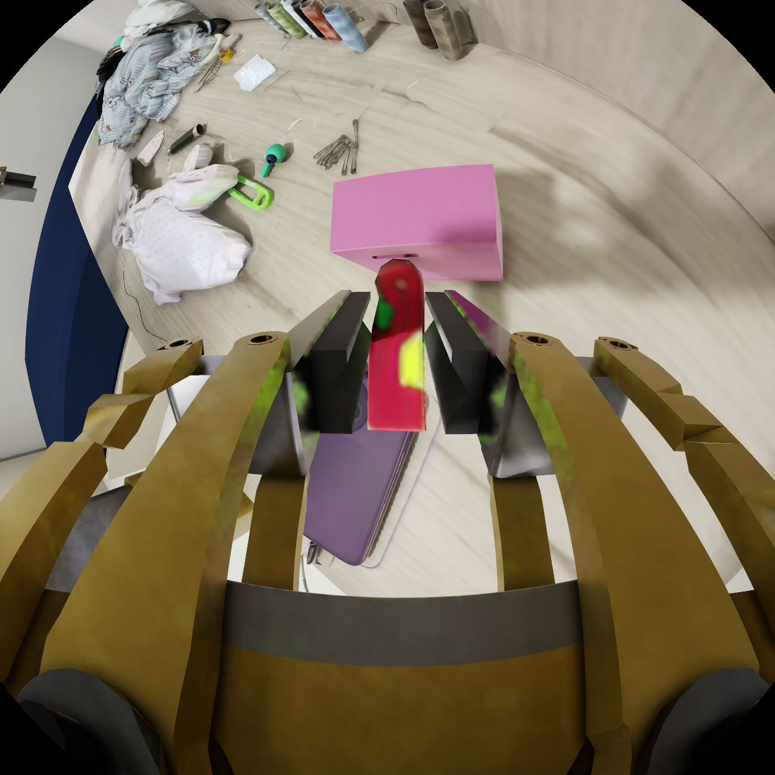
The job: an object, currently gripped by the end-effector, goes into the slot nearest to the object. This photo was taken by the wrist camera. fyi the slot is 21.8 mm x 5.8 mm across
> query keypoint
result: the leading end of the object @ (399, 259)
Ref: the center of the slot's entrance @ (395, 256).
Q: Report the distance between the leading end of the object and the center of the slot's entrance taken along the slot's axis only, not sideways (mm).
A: 2.5 mm
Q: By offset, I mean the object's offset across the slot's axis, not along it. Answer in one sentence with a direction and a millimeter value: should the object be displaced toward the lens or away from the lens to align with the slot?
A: It should be displaced 4.2 mm away from the lens.
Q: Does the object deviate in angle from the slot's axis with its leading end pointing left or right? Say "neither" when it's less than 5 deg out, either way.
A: neither
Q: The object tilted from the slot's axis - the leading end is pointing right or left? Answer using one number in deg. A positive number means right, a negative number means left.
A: -1
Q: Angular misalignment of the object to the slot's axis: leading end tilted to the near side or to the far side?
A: Far side
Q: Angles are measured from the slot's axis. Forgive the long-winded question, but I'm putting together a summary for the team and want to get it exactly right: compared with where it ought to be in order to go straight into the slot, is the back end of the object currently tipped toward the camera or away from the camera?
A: Toward
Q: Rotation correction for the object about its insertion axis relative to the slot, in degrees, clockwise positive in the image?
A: -18
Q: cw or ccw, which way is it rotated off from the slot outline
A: cw
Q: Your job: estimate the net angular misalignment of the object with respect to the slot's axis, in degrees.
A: 8 deg
